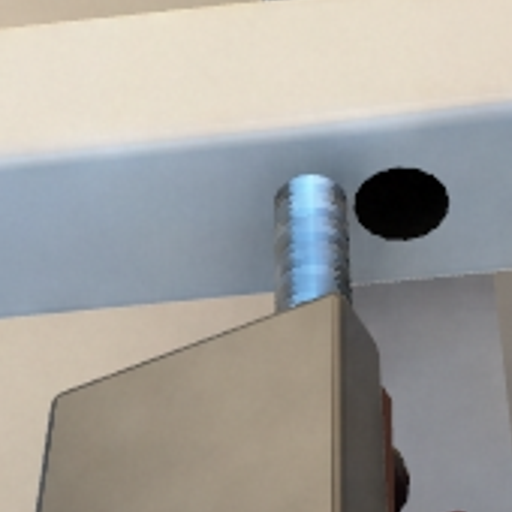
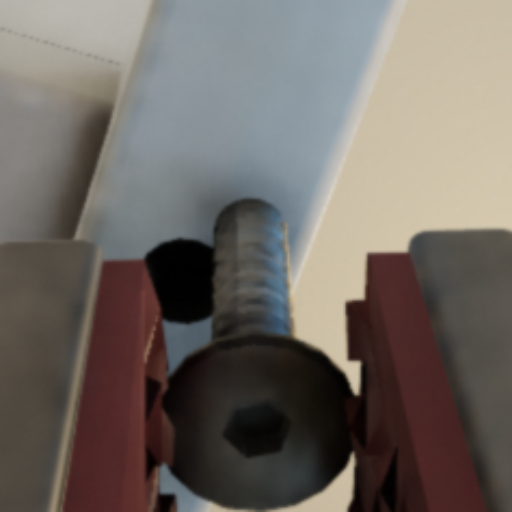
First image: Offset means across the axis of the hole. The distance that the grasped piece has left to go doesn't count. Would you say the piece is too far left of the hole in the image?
Yes
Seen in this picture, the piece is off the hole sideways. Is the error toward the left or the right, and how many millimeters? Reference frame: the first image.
Toward the left, 6 mm
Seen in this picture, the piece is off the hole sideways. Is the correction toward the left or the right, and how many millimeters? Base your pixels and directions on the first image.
Toward the right, 6 mm
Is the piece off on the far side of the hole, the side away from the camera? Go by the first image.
No
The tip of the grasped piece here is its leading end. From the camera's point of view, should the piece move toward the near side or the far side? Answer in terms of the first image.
Toward the far side.
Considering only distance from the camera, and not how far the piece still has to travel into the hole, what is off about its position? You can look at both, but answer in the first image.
It is too close to the camera
